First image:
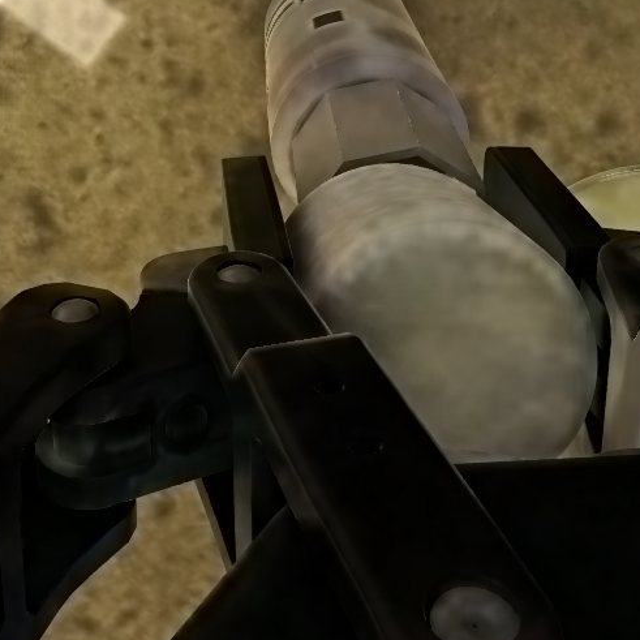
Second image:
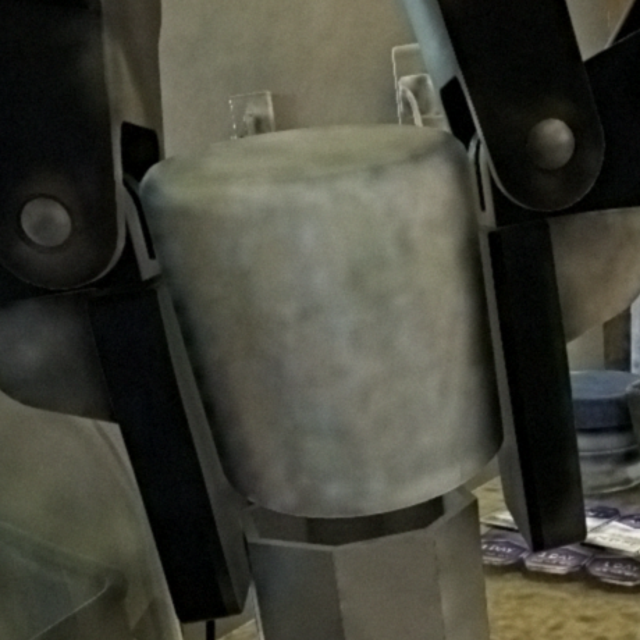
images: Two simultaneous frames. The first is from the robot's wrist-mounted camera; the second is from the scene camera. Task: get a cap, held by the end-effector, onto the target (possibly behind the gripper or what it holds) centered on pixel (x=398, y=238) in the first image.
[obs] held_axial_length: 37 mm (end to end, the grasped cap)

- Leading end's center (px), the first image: (388, 276)
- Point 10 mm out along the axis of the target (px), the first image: (408, 270)
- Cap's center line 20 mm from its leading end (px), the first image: (417, 320)
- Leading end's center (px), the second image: (369, 450)
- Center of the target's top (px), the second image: (357, 505)
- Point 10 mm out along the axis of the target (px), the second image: (347, 428)
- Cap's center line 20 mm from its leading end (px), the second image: (339, 299)
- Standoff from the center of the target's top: 6 mm
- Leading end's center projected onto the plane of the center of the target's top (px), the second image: (374, 495)
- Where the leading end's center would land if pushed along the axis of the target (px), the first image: (383, 257)
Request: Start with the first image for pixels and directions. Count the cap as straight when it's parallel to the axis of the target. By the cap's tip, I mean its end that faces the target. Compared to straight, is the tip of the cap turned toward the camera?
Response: No
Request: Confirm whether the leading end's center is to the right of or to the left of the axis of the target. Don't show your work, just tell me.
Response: Left
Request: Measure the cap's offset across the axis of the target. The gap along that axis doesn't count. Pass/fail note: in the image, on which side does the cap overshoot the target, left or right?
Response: Left
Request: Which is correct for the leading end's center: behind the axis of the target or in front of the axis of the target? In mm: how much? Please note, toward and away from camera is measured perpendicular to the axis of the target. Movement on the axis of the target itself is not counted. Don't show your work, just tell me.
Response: Behind, 2 mm
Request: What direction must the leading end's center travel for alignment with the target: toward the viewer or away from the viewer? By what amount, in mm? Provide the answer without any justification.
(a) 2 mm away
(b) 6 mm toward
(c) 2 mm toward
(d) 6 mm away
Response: c
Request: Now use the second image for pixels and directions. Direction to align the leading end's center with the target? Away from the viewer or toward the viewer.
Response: Toward
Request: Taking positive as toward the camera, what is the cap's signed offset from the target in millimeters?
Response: -3 mm
